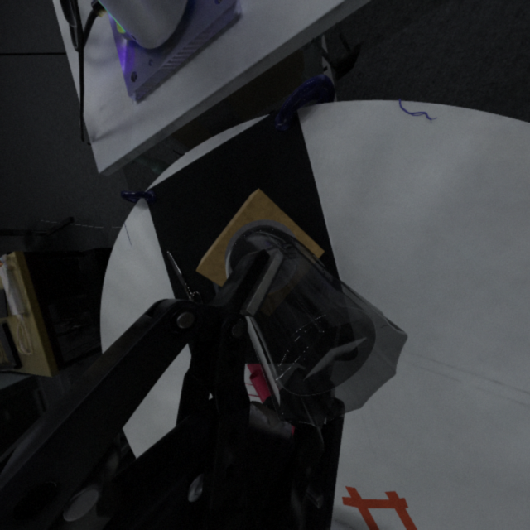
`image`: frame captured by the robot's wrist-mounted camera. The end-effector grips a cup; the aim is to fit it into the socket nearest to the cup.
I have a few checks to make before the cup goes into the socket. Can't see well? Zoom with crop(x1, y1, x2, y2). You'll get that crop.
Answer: crop(170, 150, 420, 400)
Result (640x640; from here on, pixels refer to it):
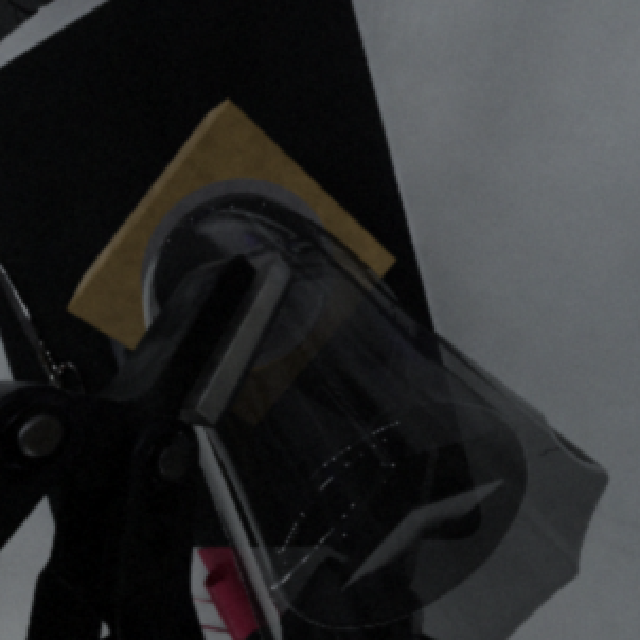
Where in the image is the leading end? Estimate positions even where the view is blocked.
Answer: (242, 296)
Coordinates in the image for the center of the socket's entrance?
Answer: (242, 280)
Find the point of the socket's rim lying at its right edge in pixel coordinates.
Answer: (322, 275)
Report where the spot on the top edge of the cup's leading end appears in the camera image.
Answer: (243, 198)
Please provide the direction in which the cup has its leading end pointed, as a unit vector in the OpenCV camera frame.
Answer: [-0.27, -0.36, 0.89]
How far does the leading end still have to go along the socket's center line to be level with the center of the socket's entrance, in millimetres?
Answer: Can't tell exactly at this size: roughly 9 to 30 mm. A closer look would help.
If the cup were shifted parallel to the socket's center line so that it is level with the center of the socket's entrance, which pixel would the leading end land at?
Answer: (229, 279)
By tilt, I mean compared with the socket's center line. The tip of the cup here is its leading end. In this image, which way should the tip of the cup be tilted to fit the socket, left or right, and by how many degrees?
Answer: Right, 3 degrees
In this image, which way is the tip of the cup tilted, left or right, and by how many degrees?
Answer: Left, 3 degrees
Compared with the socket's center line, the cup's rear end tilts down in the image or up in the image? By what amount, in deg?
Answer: down, 4°
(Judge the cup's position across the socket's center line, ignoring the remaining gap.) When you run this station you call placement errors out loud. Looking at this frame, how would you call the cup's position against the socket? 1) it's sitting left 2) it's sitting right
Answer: 1
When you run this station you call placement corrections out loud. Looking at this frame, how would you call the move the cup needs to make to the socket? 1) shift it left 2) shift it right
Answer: 2
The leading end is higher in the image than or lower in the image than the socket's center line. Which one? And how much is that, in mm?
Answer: higher, 1 mm
